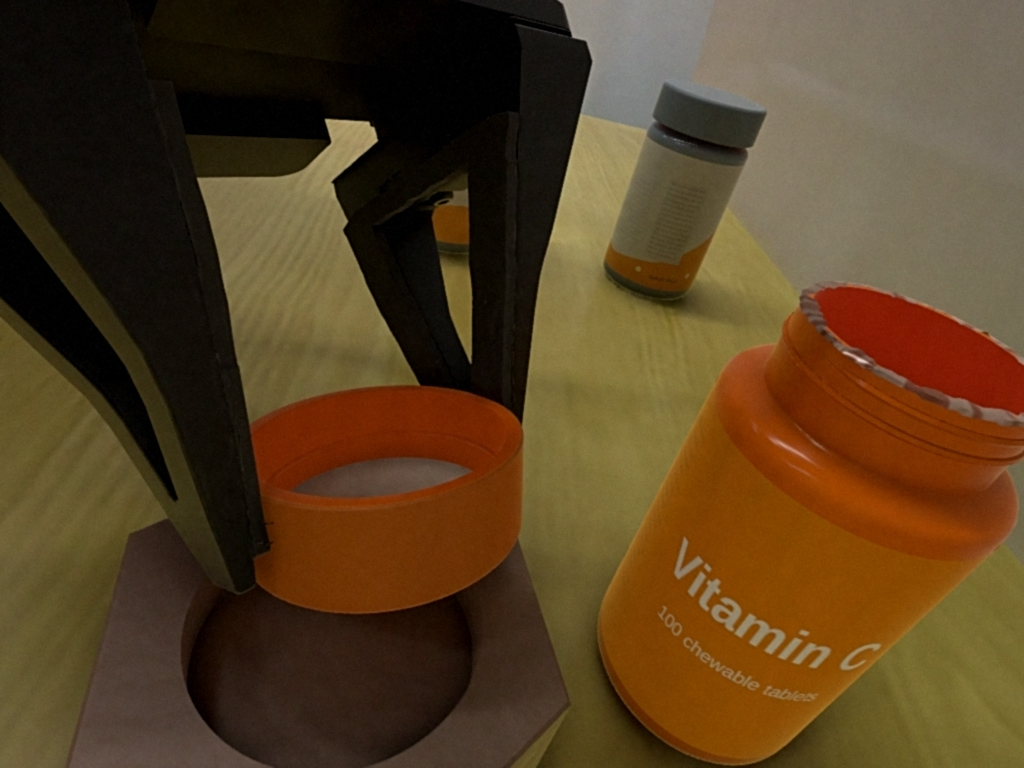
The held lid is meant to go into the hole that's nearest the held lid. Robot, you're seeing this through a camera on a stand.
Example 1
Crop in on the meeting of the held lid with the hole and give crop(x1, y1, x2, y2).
crop(120, 228, 660, 768)
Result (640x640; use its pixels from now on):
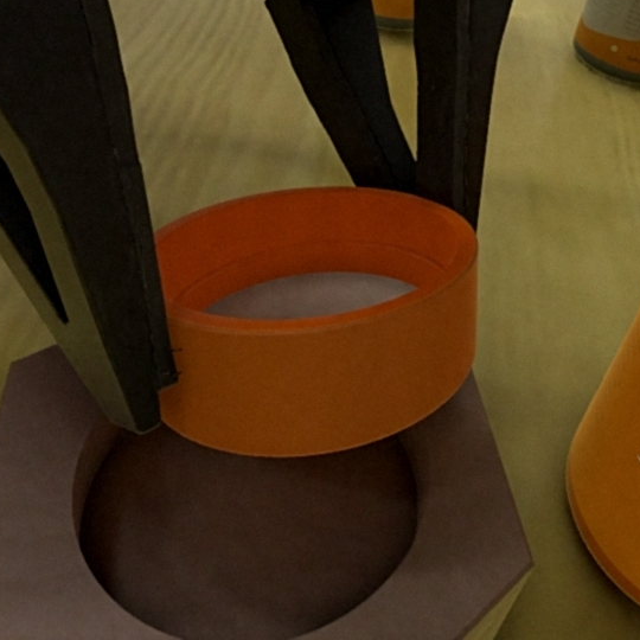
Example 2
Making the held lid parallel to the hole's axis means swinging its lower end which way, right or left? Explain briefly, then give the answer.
Lower end at (317, 351)
10 mm back along its center line: (312, 294)
If it were straight, that would be at (323, 307)
The difference has a component of 12.3 px left
At about 6.79 px/mm, that's 12.3 / 6.79 = 1.8 mm
Its upper end leans asin(1.8 / 10) = 10° that way, so its lower end points right
So: Left
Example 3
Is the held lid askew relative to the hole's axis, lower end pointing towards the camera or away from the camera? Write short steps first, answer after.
If it were straight, the held lid would be seen about 40° from end-on
It's seen about 58° from end-on
Its upper end leans 58 - 40 = 18° away from the camera, so its lower end points towards the camera
So: Towards
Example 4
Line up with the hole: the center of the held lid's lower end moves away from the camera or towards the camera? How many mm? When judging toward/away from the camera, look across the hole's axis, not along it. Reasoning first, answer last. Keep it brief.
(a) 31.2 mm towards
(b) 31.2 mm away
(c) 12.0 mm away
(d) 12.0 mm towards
Lower end at (317, 351), hole at (264, 457)
Gap along the axis ≈ 10.5 mm
Pushed straight in, it lands at (310, 393)
Its miss has a component of 67.1 px away from the camera
Scale that way ≈ 5.57 px/mm
Offset = 67.1 / 5.57 = 12.0 mm
So: d
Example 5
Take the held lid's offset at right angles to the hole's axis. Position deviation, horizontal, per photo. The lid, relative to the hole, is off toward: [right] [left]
Right
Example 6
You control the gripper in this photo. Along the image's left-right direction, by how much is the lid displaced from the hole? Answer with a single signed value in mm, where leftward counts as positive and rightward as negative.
-5.9 mm
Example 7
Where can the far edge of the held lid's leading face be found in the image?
(330, 278)
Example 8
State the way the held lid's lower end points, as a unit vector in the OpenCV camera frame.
[0.00, 0.94, 0.34]
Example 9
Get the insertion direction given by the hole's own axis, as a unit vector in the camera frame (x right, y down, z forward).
[-0.22, 0.79, 0.58]
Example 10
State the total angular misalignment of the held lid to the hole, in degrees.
21°
